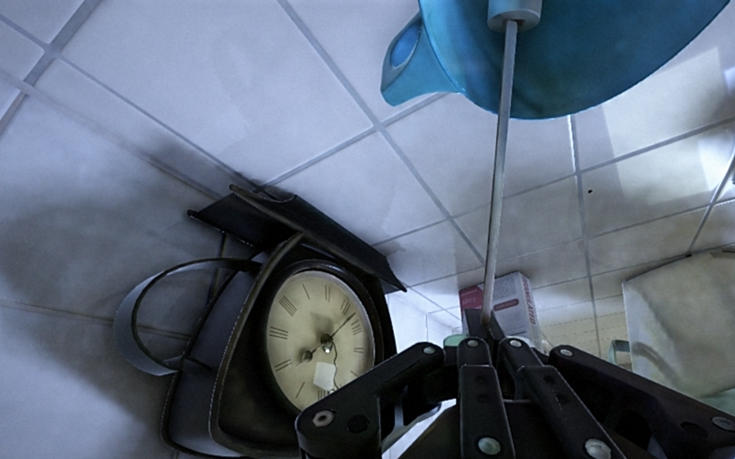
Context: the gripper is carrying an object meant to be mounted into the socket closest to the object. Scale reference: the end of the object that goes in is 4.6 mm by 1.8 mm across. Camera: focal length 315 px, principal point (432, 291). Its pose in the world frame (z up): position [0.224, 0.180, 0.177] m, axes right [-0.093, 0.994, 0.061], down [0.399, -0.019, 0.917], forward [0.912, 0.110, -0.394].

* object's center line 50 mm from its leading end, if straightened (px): (498, 170)
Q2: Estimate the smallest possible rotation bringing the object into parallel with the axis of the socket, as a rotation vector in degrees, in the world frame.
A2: [0, 1, 0]
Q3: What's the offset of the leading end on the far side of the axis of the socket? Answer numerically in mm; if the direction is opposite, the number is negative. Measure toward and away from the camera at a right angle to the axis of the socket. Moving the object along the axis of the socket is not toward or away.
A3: -4.1
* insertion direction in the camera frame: [0.02, -0.94, -0.35]
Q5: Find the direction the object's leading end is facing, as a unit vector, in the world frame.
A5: [-0.68, 0.01, -0.73]
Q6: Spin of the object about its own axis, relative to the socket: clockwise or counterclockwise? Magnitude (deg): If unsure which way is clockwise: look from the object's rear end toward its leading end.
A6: Hard to tell from this view: probably between 32 degrees clockwise and 4 degrees counterclockwise. I'd look again from closer, or from another side.
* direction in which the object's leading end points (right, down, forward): [0.03, -0.94, -0.33]
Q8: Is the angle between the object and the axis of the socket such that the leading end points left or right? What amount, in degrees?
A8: 0 degrees
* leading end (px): (511, 21)
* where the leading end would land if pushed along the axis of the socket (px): (511, 17)
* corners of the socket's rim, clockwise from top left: (503, 19), (526, 19), (522, 26), (500, 25)
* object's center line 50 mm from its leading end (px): (497, 170)
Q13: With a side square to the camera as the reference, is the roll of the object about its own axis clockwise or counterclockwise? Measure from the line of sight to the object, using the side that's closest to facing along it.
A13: clockwise
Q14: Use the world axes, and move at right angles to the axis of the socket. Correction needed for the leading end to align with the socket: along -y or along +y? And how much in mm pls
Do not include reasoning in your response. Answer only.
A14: +y, 1.8 mm
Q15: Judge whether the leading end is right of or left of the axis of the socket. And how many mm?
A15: left, 0.6 mm
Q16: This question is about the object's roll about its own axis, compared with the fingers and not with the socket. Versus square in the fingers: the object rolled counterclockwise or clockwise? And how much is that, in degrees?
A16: Can't tell exactly from this view: somewhere between 29 degrees clockwise and 7 degrees counterclockwise. A closer look or another angle would help.
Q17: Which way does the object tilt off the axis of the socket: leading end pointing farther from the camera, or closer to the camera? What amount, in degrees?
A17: farther, 1 degree
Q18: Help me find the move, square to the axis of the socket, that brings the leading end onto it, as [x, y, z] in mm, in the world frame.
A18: [2.6, 1.8, -2.6]
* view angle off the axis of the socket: 70 degrees
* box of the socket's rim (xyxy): [500, 19, 526, 26]
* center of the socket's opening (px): (513, 22)
